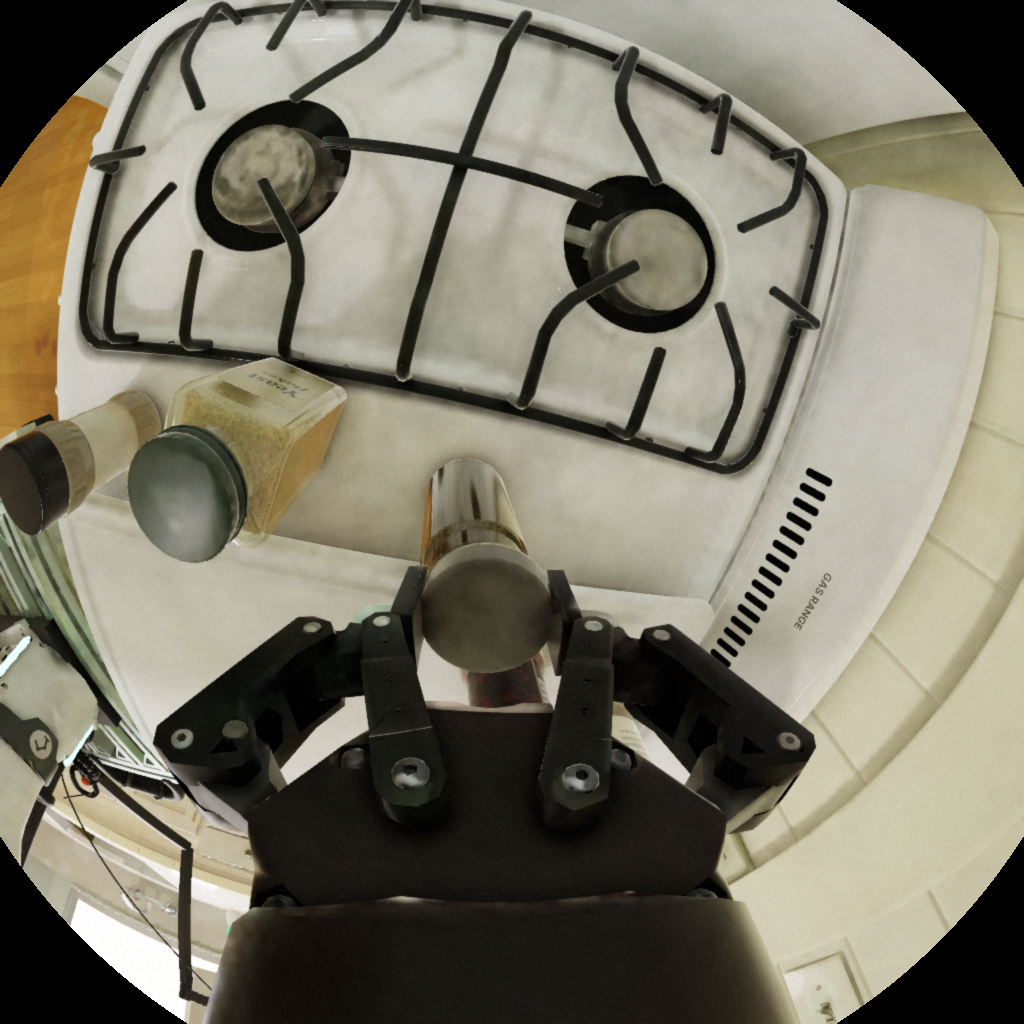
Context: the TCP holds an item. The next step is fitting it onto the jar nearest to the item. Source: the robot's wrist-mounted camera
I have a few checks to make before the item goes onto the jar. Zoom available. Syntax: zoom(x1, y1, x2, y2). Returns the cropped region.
zoom(390, 490, 610, 710)
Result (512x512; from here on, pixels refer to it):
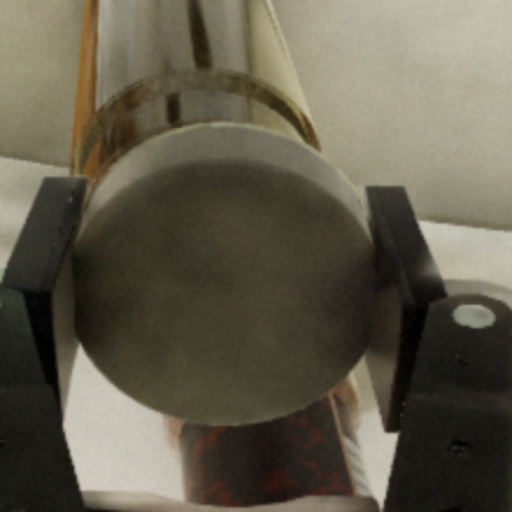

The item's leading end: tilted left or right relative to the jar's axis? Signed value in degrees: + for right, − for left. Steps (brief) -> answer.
Leading end at [224, 258]
10 mm back along its center line: [224, 293]
If it were straight, that would be at [231, 301]
The difference has a component of 5.5 px left
At about 6.99 px/mm, that's 5.5 / 6.99 = 0.8 mm
Its tail end leans asin(0.8 / 10) = 5° that way, so its leading end points right
So: +5

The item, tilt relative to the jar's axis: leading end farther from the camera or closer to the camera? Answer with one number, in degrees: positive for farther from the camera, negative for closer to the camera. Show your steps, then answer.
If it were straight, the item would be seen about 38° from end-on
It's seen about 29° from end-on
Its tail end leans 38 - 29 = 9° closer to the camera, so its leading end points farther from the camera
So: +9

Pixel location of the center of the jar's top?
[203, 226]

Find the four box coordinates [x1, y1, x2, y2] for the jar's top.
[80, 119, 325, 318]

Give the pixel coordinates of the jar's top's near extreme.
[187, 119]

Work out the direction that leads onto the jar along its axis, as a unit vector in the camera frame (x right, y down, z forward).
[-0.15, -0.43, 0.89]

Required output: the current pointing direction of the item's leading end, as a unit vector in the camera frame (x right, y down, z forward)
[-0.05, -0.30, 0.95]

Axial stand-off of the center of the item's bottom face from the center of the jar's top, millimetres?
8.4 mm

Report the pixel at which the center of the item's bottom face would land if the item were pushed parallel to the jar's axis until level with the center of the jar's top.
[219, 226]

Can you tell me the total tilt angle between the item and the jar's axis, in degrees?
10°
